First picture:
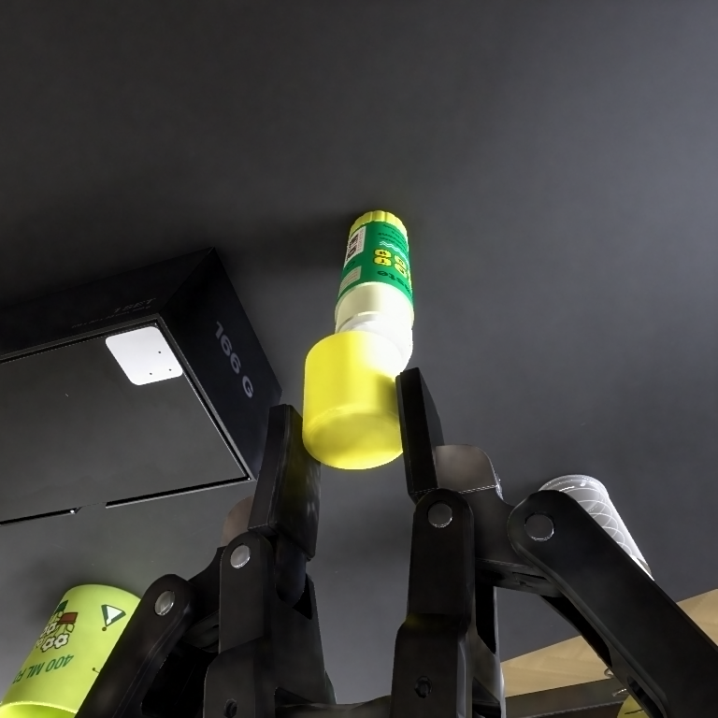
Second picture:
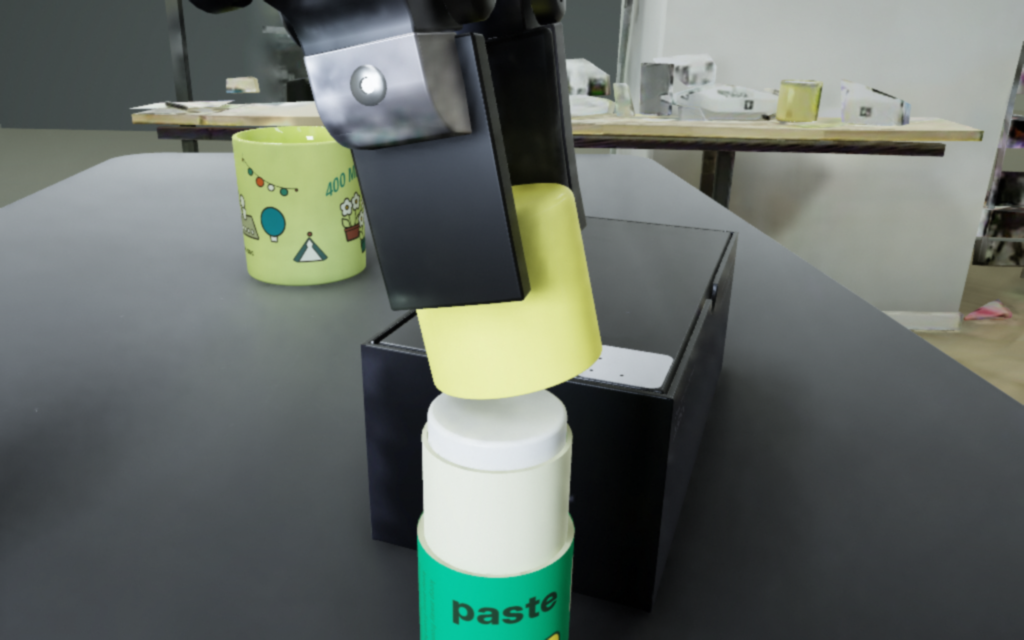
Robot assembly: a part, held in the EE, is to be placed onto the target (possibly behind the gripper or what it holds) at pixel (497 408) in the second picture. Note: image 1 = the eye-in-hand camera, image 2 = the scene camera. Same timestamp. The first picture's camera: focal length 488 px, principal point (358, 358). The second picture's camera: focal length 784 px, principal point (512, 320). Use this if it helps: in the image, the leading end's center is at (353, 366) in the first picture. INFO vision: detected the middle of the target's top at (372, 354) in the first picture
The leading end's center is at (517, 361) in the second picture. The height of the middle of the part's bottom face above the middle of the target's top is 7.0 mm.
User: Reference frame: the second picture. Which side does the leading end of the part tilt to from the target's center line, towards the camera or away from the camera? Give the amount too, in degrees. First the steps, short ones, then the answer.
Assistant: Leading end at (517, 361)
10 mm back along its center line: (506, 309)
If it were straight, that would be at (518, 309)
The difference has a component of 1.1 px away from the camera
At about 2.0 px/mm, that's 1.1 / 2.0 = 0.6 mm
Its tail end leans asin(0.6 / 10) = 3° that way, so its leading end points towards the camera
Answer: towards, 3°

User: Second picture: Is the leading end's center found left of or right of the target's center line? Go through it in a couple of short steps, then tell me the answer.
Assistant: Leading end at (517, 361), target at (497, 408)
Gap along the axis ≈ 7.0 mm
Pushed straight on, it lands at (516, 396)
Its miss has a component of 18.9 px right
Scale that way ≈ 5.55 px/mm
Offset = 18.9 / 5.55 = 3.4 mm
Answer: right

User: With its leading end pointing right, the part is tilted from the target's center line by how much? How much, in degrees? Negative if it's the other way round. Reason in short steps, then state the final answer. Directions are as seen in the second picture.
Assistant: Leading end at (517, 361)
10 mm back along its center line: (506, 309)
If it were straight, that would be at (518, 309)
The difference has a component of 12.4 px left
At about 5.7 px/mm, that's 12.4 / 5.7 = 2.2 mm
Its tail end leans asin(2.2 / 10) = 13° that way, so its leading end points right
Answer: +13

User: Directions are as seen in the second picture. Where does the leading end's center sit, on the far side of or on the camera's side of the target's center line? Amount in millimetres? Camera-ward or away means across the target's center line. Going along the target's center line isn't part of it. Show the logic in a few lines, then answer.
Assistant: The second picture: leading end at (517, 361), target at (497, 408)
The first picture: leading end at (353, 366), target at (372, 354)
Let g be the gap along the axis, d the offset away from the second picture's camera, and s the offset to the right in the second picture
s ≈ 3.4 mm
In the second picture it looks 8.3 mm out along the axis: 0.89 g + 0.46 d - 0.01 s = 8.3
In the first picture it looks -5.8 mm across the axis (right is positive): -0.78 d - 0.62 s = -5.8
Solving: g = 6.9 mm, d = 4.7 mm
Answer: far side, 4.7 mm
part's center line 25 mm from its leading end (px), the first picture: (356, 430)
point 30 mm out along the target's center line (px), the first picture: (369, 413)
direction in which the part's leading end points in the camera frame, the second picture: [0.20, 0.93, 0.30]
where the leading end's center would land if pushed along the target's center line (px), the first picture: (354, 354)
